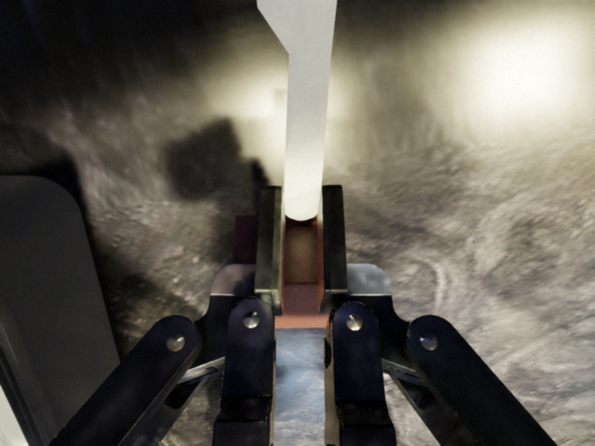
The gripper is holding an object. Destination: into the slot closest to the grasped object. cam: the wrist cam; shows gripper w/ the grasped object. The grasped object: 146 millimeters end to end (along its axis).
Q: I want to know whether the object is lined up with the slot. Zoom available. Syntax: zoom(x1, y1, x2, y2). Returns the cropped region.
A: zoom(230, 140, 350, 260)
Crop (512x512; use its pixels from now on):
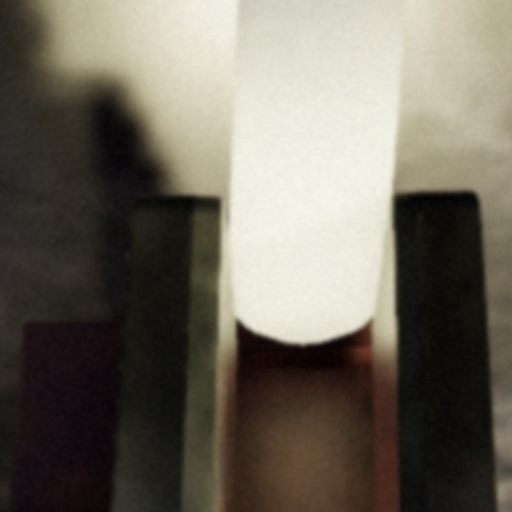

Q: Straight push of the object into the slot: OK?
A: Not yet. Move the object 2.0 mm to the right and 0.7 mm away from the viewer. Then slide it straight in.

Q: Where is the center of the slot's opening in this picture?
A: (329, 359)

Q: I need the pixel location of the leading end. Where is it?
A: (306, 336)

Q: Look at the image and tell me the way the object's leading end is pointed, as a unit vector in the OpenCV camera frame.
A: [0.00, 0.50, 0.86]

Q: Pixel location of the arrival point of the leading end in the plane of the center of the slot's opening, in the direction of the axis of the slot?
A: (306, 365)

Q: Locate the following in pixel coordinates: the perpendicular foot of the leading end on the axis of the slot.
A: (329, 329)
